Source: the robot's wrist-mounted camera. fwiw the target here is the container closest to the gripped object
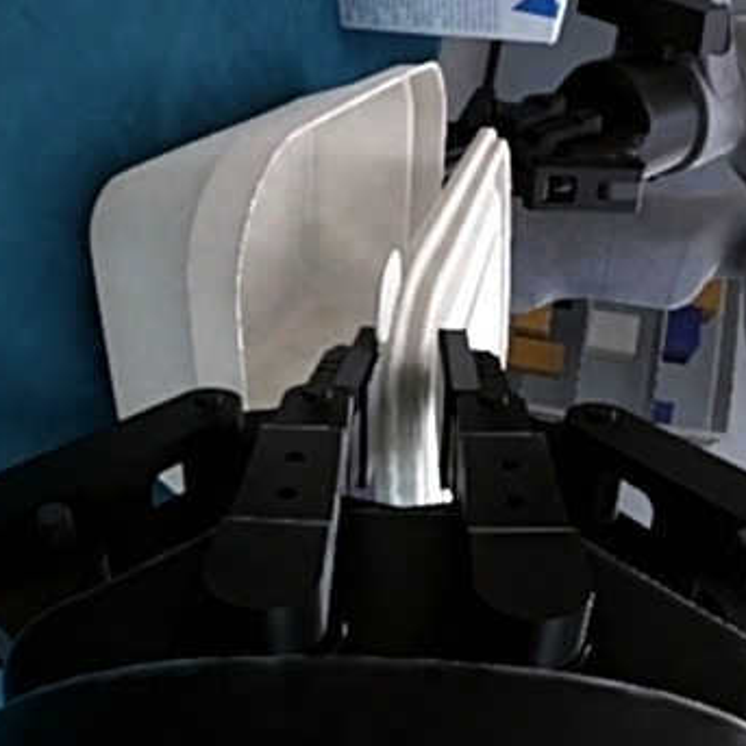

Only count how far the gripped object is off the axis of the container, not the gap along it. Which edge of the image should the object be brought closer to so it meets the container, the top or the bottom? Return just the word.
top
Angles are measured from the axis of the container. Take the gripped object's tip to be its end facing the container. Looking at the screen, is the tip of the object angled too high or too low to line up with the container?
Too low
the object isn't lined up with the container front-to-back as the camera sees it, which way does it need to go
forward, toward the camera
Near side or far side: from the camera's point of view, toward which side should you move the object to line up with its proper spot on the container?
Near side
